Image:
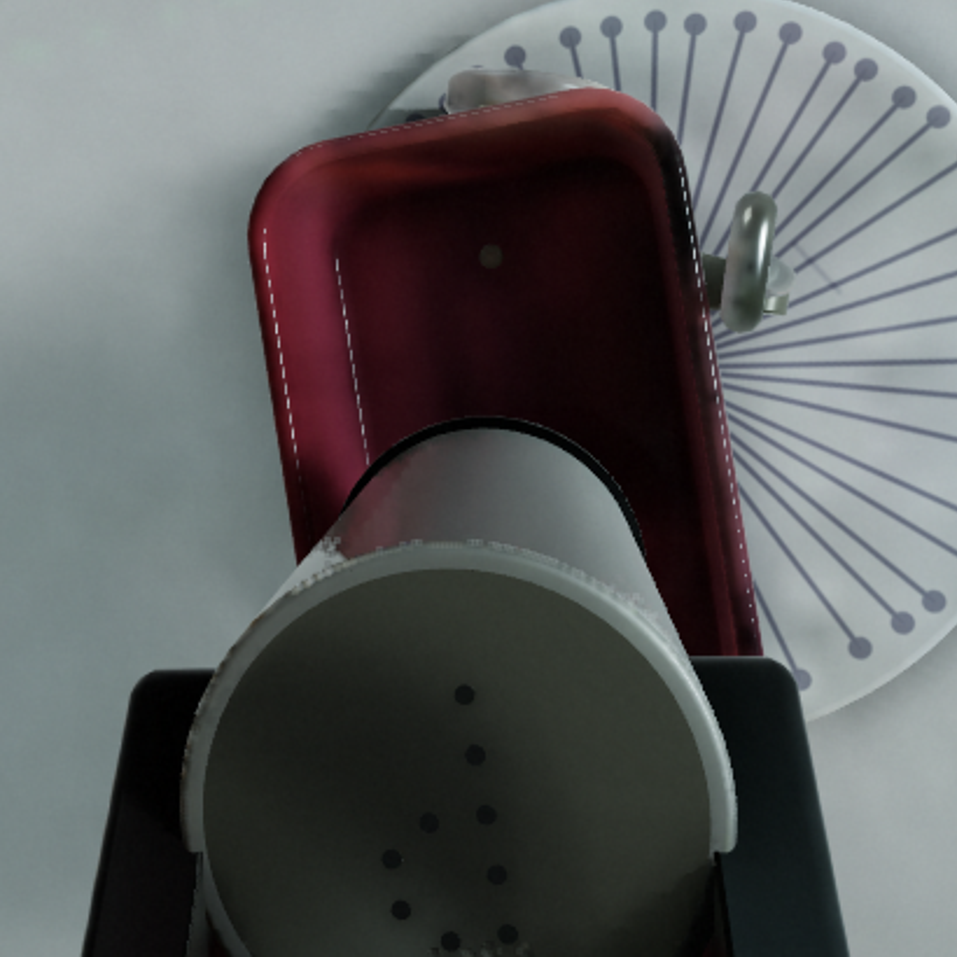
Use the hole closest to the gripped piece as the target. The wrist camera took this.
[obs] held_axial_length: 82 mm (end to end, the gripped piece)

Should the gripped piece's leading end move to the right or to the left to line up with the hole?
Right
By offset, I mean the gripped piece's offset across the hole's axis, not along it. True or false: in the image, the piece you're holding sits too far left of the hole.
True
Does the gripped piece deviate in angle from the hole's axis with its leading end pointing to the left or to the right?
Left
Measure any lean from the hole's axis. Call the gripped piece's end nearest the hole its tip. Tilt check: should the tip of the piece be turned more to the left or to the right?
right
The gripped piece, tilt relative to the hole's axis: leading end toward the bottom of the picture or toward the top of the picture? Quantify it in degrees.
Up, 2°
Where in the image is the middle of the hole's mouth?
(512, 564)
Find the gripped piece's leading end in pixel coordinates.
(486, 571)
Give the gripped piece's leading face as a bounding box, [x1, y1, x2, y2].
[331, 415, 644, 724]
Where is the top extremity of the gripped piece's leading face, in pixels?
(486, 415)
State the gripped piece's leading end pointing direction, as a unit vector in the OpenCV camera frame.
[0.13, -0.06, 0.99]
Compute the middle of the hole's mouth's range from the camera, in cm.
17.6 cm
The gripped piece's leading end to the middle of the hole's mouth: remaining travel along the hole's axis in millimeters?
Unclear from nearly end-on: probably 0 to 13 mm. A look from the side would help.
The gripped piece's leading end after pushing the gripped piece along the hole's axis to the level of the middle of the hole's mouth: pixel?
(492, 566)
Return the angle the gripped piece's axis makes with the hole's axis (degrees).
8°
